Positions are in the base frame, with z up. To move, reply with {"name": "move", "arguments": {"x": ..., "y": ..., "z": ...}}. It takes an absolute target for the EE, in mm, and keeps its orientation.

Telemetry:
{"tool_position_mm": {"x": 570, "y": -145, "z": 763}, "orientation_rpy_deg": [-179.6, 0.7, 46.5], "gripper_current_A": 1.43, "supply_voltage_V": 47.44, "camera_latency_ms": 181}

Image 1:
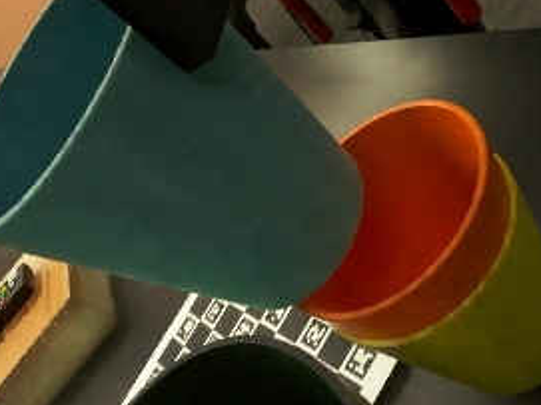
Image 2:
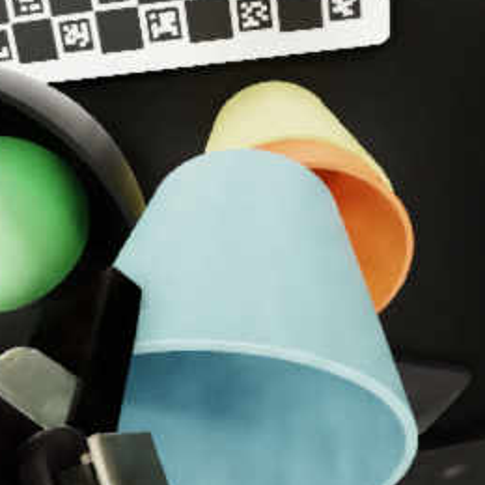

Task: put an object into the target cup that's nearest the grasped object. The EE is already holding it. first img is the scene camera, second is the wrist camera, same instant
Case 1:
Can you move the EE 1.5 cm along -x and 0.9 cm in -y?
{"name": "move", "arguments": {"x": 555, "y": -154, "z": 763}}
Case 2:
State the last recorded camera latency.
181 ms
